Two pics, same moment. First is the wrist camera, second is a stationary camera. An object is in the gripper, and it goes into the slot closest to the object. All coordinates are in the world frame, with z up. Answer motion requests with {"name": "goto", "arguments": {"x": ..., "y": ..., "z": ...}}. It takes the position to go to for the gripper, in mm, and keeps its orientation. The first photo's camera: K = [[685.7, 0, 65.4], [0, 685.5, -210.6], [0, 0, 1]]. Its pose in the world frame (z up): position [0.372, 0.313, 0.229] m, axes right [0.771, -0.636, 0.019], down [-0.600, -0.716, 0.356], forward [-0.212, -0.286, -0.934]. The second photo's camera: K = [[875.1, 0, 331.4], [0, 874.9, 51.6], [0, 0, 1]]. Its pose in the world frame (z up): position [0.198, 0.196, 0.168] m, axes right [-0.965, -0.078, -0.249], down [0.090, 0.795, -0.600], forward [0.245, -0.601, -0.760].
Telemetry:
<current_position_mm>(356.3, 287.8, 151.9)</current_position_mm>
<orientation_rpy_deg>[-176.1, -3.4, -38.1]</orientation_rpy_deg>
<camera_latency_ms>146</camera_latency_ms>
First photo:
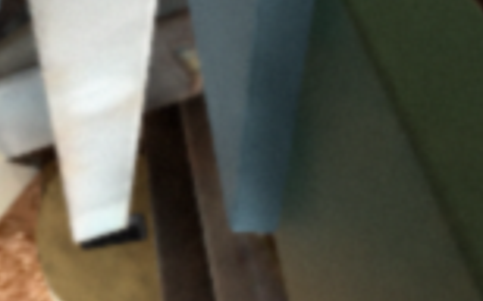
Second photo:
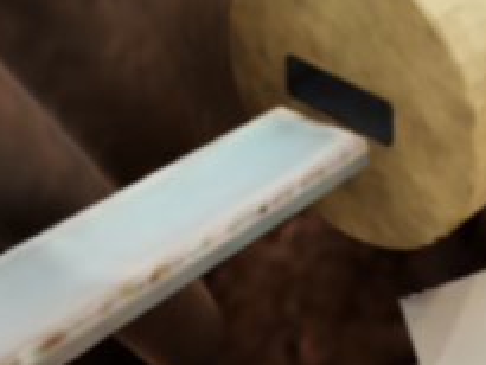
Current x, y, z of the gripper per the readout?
(356.3, 287.8, 151.9)
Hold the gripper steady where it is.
{"name": "goto", "arguments": {"x": 356.3, "y": 287.8, "z": 151.9}}
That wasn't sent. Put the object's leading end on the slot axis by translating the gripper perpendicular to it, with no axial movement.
{"name": "goto", "arguments": {"x": 360.6, "y": 284.6, "z": 151.7}}
